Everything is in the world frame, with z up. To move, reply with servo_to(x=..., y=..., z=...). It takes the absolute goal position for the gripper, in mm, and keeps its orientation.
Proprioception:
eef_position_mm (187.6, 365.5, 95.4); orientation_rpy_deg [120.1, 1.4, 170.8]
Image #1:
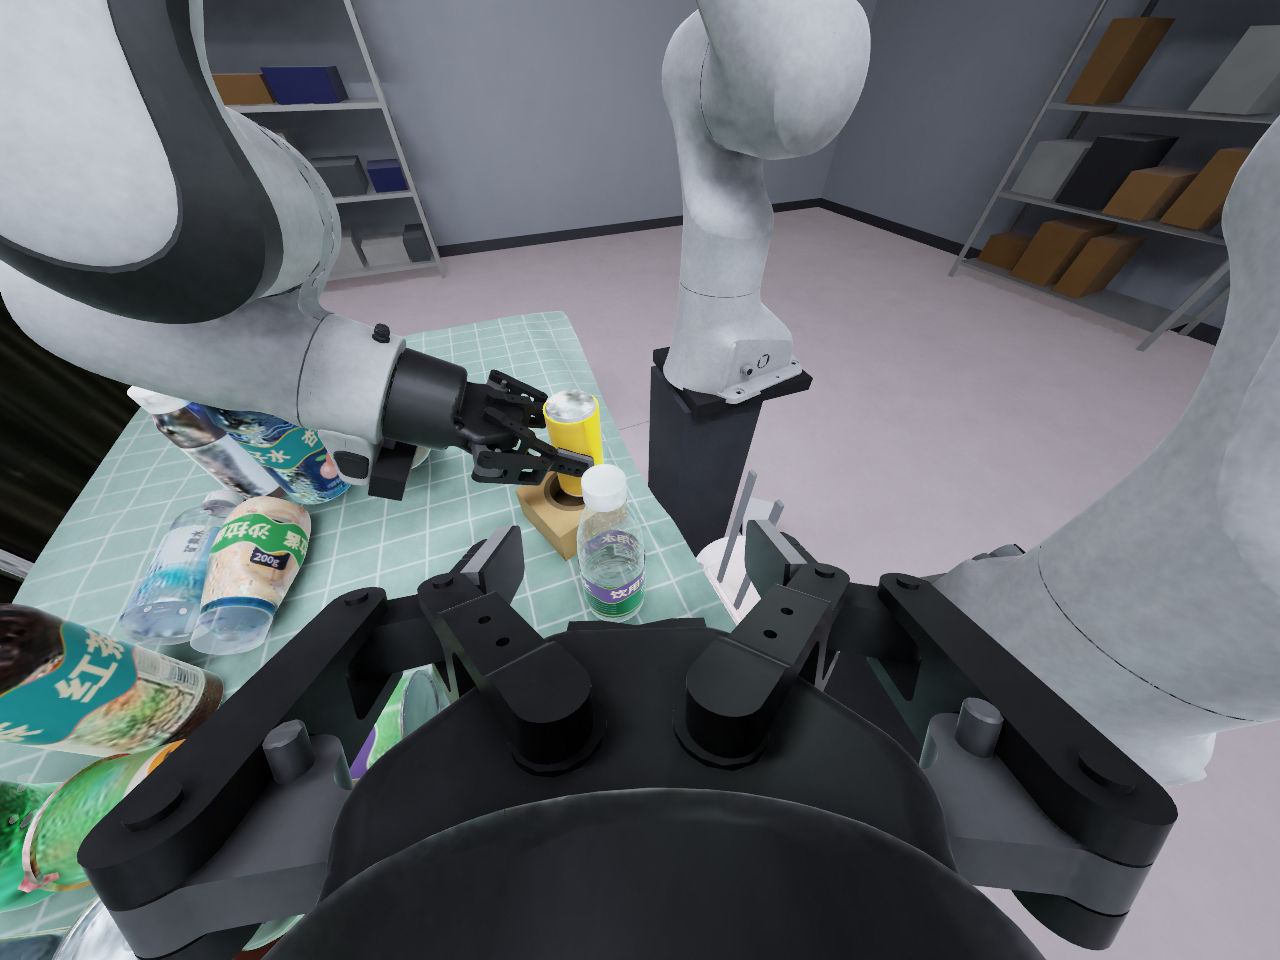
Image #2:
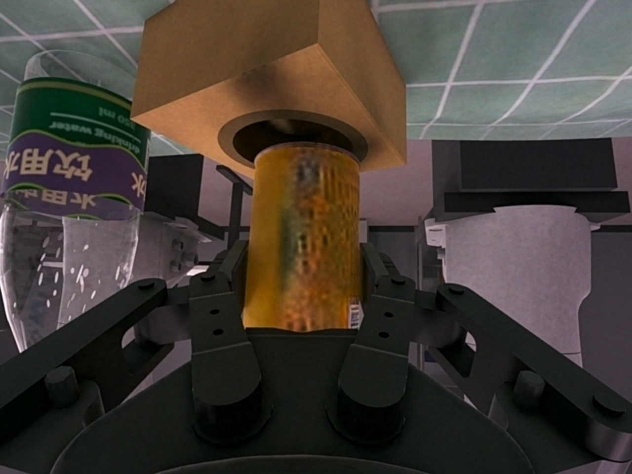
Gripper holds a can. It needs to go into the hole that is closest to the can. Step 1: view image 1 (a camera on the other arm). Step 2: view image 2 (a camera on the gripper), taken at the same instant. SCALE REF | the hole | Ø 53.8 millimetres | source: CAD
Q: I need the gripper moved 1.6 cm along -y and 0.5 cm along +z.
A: servo_to(x=187.6, y=349.5, z=100.4)

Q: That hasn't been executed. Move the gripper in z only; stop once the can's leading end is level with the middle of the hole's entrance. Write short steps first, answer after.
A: Now at (187.6, 365.5, 95.4)
Move by (0.0, 0.0, -2.9)
x: 187.6 + 0.0 = 187.6
y: 365.5 + 0.0 = 365.5
z: 95.4 - 2.9 = 92.5
Answer: servo_to(x=187.6, y=365.5, z=92.5)
